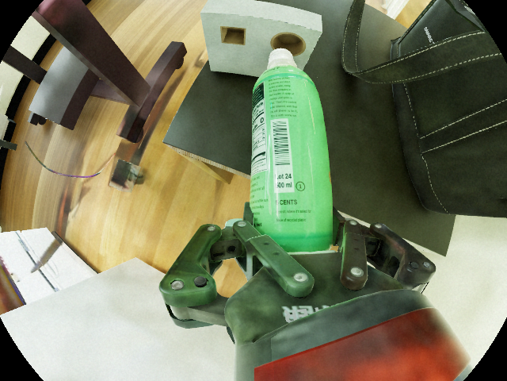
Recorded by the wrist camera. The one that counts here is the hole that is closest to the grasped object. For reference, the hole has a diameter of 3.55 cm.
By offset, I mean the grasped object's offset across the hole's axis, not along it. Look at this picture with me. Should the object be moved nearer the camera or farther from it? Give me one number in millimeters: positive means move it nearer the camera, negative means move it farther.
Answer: +9.6 mm
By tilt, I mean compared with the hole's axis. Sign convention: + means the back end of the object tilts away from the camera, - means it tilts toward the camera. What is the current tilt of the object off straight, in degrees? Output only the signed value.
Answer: -6
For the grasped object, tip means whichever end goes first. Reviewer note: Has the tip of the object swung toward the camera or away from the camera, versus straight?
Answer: The tip has swung 6° away from the camera.
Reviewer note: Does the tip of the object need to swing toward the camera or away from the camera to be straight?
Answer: The tip needs to swing 6° toward the camera.
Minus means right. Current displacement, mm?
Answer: 6.8 mm
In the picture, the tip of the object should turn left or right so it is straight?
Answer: right
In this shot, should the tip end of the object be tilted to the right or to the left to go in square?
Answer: It should be tilted to the right.
